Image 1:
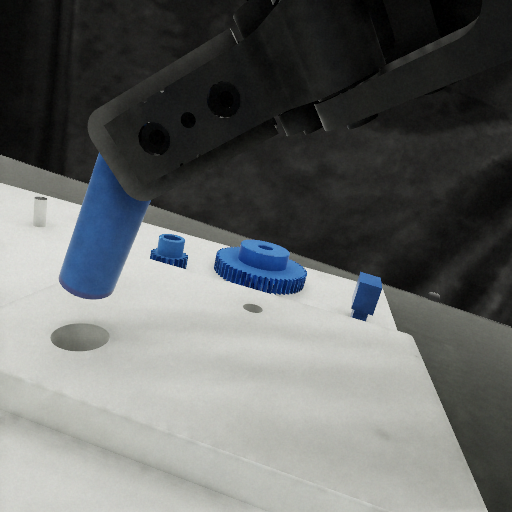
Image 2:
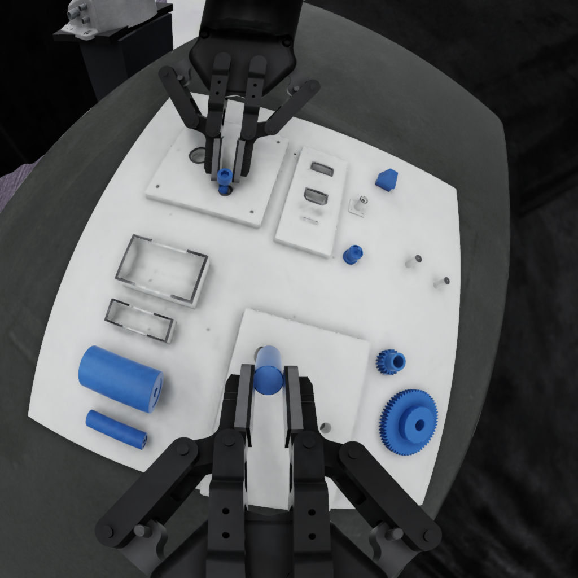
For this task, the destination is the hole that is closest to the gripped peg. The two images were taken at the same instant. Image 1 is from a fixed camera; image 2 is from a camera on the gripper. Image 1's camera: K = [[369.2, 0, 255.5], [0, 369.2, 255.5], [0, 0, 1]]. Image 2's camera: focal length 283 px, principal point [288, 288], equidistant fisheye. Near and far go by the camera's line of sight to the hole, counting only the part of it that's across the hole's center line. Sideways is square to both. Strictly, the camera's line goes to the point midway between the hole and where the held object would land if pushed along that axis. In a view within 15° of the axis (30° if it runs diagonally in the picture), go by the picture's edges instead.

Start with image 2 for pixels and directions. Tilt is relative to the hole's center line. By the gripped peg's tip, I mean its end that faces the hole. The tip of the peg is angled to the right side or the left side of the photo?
It is angled to the right side.
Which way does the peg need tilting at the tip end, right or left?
Left
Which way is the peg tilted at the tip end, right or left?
Right
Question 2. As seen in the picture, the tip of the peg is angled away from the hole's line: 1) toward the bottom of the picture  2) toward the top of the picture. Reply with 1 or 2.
2
